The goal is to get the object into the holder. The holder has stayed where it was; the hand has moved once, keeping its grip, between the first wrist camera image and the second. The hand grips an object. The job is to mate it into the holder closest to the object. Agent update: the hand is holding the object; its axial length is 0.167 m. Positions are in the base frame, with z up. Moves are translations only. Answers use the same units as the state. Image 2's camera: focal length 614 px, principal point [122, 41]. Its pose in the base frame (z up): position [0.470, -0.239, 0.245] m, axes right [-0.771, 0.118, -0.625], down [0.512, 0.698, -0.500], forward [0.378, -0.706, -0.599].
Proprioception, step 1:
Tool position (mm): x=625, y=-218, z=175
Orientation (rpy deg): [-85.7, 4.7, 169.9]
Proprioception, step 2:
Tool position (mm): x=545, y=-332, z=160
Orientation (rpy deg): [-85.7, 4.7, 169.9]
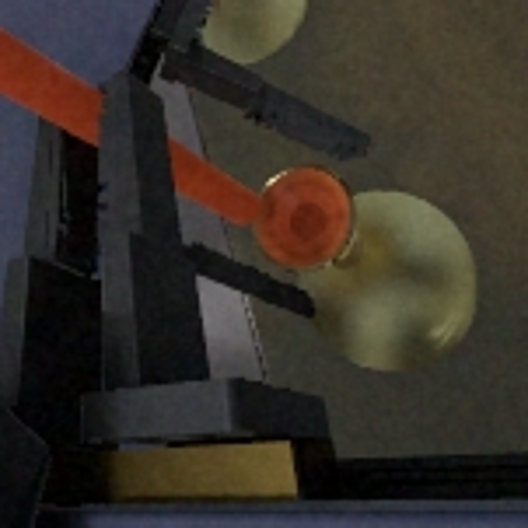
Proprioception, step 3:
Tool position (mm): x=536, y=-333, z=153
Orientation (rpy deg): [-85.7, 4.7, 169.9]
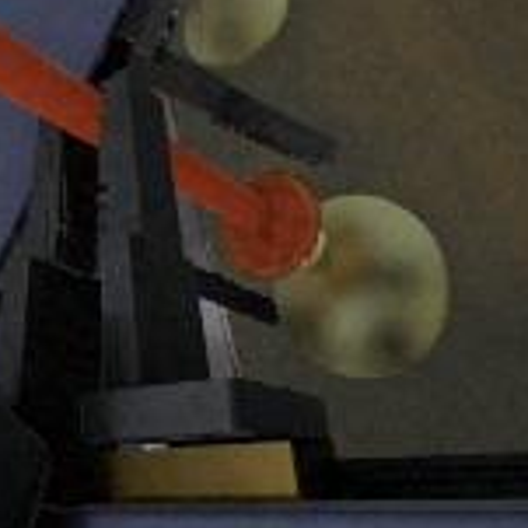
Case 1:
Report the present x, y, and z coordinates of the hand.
x=536, y=-333, z=153

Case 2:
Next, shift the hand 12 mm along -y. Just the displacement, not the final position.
x=0, y=-12, z=0

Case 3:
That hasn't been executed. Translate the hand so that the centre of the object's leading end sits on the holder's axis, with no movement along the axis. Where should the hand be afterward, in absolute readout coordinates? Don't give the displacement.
x=531, y=-327, z=153
